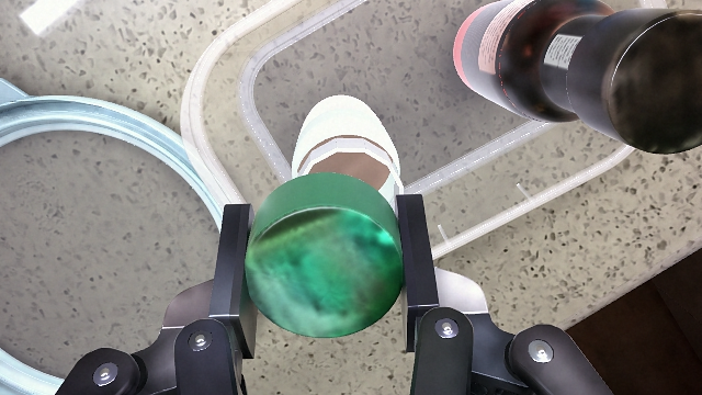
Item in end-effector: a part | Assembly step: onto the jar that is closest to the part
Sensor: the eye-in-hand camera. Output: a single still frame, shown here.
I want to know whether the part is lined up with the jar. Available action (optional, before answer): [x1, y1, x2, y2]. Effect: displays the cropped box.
[170, 70, 470, 370]
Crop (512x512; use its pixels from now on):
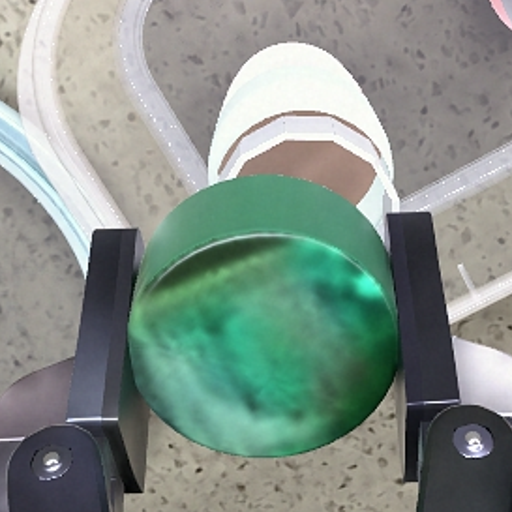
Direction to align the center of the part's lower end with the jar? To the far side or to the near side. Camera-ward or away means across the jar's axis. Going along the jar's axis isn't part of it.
near side
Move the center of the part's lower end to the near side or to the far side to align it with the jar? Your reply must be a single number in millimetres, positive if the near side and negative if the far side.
2
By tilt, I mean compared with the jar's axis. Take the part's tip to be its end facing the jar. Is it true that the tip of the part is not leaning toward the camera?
No
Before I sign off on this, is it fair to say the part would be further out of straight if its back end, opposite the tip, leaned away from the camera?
Yes
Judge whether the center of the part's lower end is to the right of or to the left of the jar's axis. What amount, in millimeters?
8 mm left
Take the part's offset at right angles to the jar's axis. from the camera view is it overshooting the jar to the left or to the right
to the left
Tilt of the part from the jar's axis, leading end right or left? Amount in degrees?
1 degree right
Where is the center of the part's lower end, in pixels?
x=266, y=289
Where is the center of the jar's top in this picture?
x=306, y=222
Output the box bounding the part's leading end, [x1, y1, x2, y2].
[139, 173, 391, 390]
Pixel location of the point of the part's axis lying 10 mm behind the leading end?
x=265, y=325
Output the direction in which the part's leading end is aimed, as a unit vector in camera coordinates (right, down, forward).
[-0.02, -0.48, 0.88]
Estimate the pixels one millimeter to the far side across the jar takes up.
5.0
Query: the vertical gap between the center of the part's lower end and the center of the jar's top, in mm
29
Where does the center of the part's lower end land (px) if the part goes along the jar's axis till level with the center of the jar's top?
x=267, y=231
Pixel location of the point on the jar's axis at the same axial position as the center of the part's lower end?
x=312, y=278
